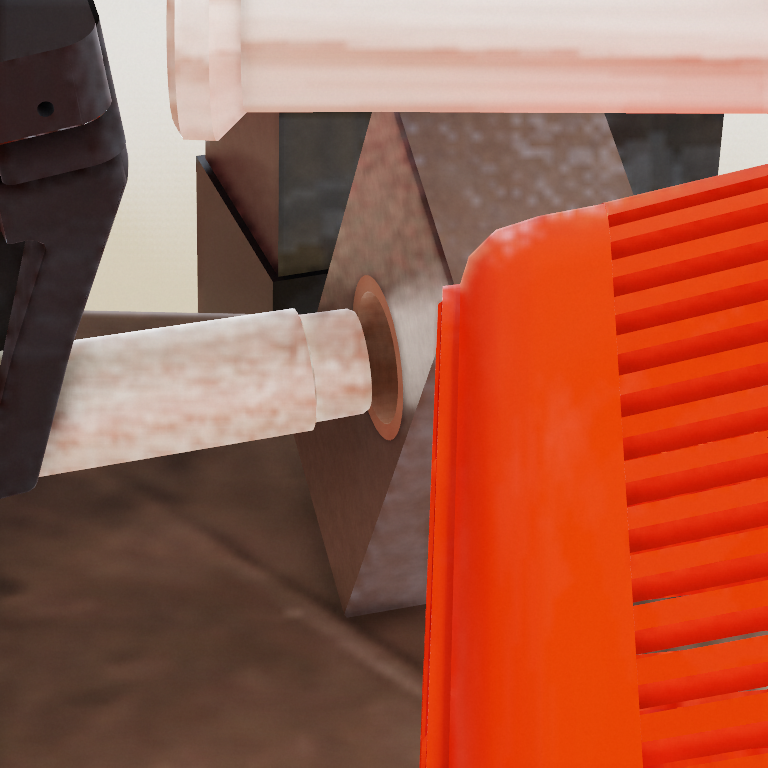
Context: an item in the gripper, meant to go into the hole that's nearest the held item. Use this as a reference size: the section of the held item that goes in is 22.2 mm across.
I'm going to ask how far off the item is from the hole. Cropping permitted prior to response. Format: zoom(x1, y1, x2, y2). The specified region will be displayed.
zoom(60, 140, 520, 600)
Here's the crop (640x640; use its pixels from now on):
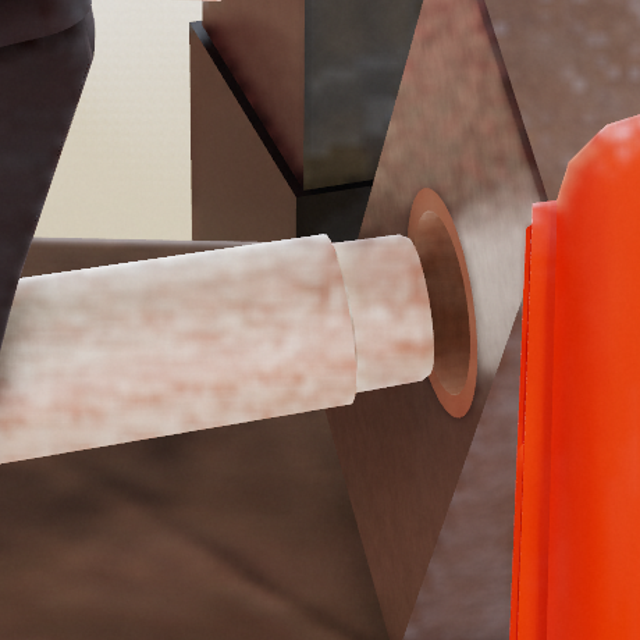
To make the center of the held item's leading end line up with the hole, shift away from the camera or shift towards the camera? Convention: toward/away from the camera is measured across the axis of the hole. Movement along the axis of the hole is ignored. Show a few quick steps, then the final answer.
Leading end at (418,306), hole at (441,303)
Gap along the axis ≈ 2.7 mm
Pushed straight in, it lands at (437,303)
Its miss has a component of 3.6 px away from the camera
Scale that way ≈ 2.07 px/mm
Offset = 3.6 / 2.07 = 1.7 mm
So: Towards
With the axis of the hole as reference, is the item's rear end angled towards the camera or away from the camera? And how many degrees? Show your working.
Leading end at (418,306)
30 mm back along its center line: (188,342)
If it were straight, that would be at (192,340)
The difference has a component of 4.5 px away from the camera
At about 1.62 px/mm, that's 4.5 / 1.62 = 2.8 mm
Its rear end leans asin(2.8 / 30) = 5° that way, so its leading end points towards the camera
So: 5 degrees away
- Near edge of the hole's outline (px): (466,299)
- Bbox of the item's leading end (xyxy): [401, 233, 435, 379]
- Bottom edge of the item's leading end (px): (429,379)
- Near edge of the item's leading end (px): (430,304)
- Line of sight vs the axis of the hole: 75 degrees
